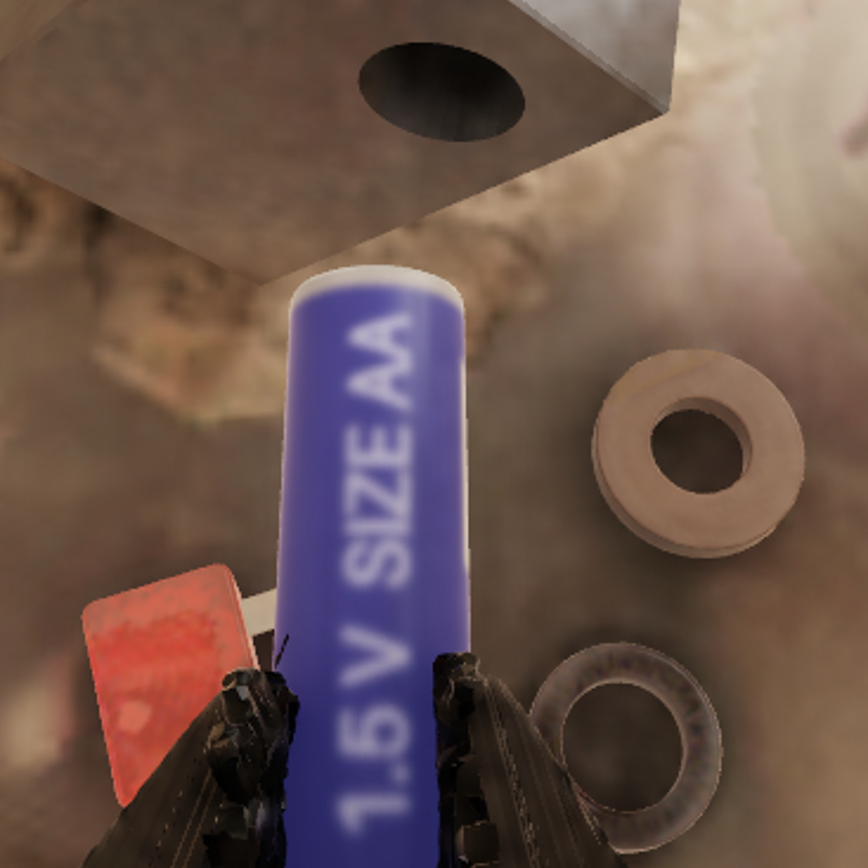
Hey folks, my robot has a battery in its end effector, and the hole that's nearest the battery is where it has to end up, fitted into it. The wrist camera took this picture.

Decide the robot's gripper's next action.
Tilt the battery's tail end 10 degrees to the left, pivoting on its leading end. Move the battery 2.2 mm to the right and 2.1 mm toward the viewer. Then slide it straight in.
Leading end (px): [377, 284]
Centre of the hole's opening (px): [441, 94]
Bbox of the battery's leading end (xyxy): [298, 249, 456, 317]
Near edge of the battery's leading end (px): [384, 249]
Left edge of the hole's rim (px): [358, 77]
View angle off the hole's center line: 56 degrees
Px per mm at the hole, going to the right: 10.8
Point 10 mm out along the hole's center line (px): [423, 185]
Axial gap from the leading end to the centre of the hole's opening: 19.5 mm
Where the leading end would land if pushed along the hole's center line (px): [416, 101]
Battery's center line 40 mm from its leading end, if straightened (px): [276, 770]
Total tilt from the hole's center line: 10 degrees
